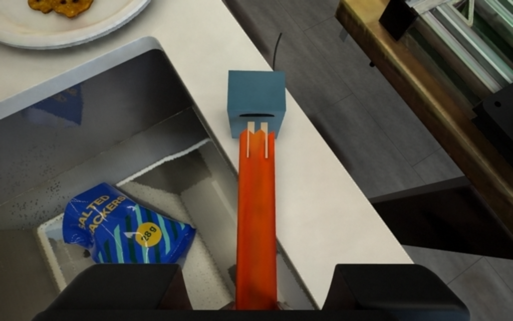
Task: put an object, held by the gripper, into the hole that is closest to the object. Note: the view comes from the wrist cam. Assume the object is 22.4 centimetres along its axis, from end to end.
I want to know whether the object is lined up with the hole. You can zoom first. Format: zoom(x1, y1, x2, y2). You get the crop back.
zoom(140, 50, 330, 240)
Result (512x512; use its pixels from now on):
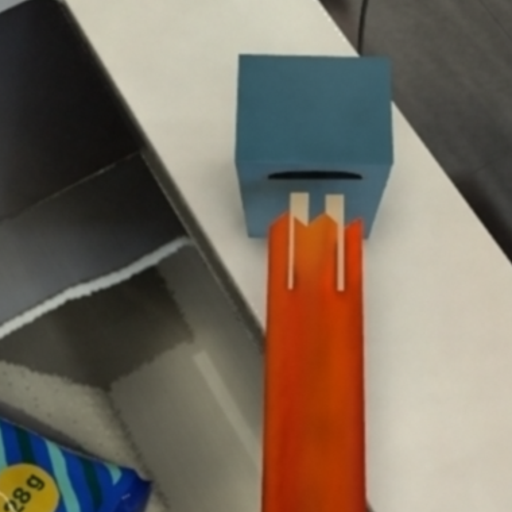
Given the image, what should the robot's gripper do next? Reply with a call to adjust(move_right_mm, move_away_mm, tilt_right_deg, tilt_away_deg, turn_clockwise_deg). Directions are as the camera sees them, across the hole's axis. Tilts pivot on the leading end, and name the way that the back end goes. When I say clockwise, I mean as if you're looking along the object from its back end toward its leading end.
adjust(-0.6, -1.5, 1, 0, 0)
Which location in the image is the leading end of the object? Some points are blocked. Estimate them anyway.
(316, 195)
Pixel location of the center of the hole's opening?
(314, 175)
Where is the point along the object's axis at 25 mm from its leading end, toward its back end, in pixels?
(316, 280)
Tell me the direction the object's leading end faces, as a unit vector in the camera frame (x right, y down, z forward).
[0.01, -0.96, 0.27]
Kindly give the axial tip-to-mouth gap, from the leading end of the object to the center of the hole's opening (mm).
5
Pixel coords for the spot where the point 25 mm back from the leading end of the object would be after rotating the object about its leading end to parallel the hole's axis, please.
(317, 280)
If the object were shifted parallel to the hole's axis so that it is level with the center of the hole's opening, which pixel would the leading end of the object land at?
(316, 177)
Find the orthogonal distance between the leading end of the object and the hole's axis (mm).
2
